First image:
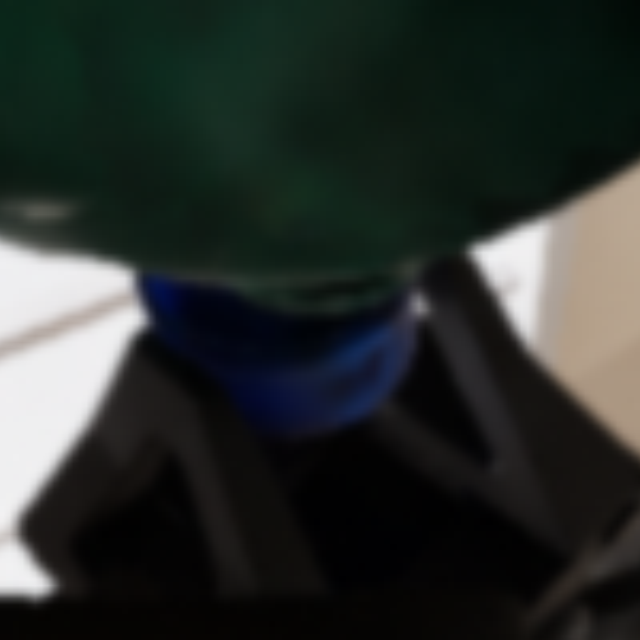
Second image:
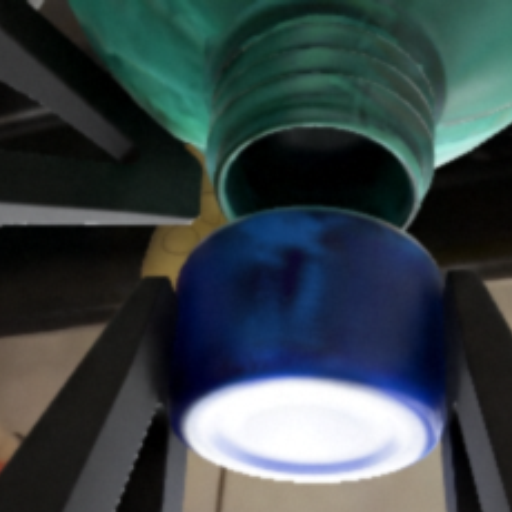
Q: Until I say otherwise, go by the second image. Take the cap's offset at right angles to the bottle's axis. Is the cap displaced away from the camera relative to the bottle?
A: Yes

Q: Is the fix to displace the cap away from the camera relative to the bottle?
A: No

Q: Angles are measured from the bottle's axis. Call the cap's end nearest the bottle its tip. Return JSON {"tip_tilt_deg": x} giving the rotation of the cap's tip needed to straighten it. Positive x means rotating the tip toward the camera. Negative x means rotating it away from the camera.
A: {"tip_tilt_deg": 2}

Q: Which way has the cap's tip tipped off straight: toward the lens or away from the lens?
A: Away from the lens, by 2°.
